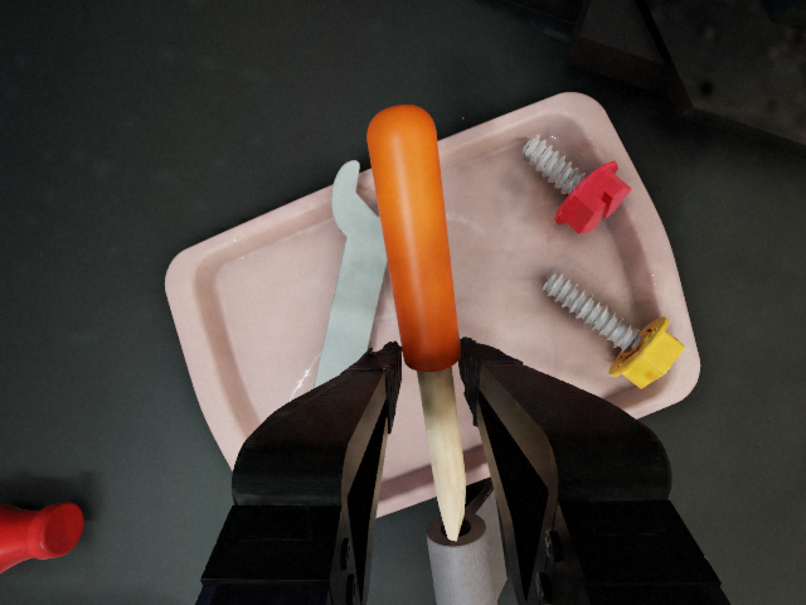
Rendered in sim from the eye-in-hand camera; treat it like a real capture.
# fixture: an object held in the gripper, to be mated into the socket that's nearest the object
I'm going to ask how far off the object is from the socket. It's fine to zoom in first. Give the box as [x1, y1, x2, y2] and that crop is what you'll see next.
[350, 415, 540, 605]
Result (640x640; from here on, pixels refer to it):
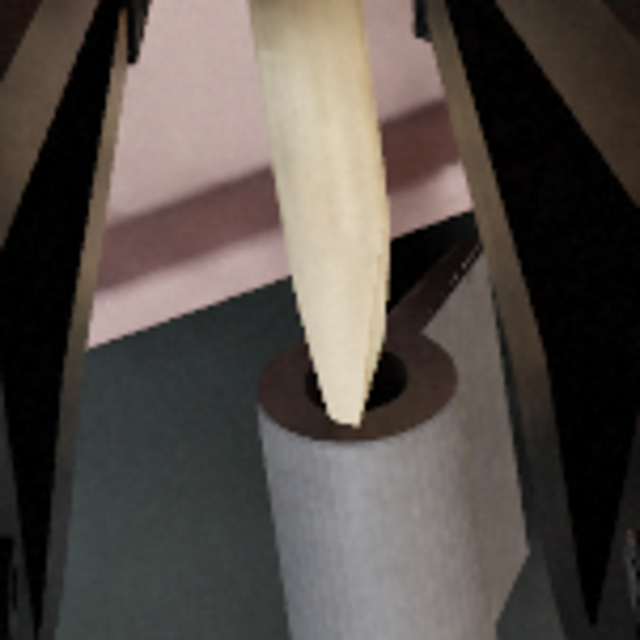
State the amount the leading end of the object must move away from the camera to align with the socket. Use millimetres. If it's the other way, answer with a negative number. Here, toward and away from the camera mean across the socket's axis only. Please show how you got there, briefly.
Leading end at [358, 379], socket at [356, 379]
Gap along the axis ≈ 3.4 mm
Pushed straight in, it lands at [361, 406]
Its miss has a component of 27.5 px closer to the camera
Scale that way ≈ 4.86 px/mm
Offset = 27.5 / 4.86 = 5.7 mm
=> 5.7
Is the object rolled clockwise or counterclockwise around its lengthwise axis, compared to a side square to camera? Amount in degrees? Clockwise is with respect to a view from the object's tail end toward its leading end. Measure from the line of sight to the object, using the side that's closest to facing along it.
clockwise, 21 degrees
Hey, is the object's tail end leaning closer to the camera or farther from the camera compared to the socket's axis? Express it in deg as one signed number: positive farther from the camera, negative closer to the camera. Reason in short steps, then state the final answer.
If it were straight, the object would be seen about 59° from end-on
It's seen about 41° from end-on
Its tail end leans 59 - 41 = 18° closer to the camera, so its leading end points farther from the camera
=> -18
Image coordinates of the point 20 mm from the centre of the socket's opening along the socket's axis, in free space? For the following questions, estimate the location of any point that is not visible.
[333, 223]
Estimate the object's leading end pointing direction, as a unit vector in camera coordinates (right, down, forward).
[0.15, 0.93, 0.34]
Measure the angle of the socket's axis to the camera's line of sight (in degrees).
59 degrees
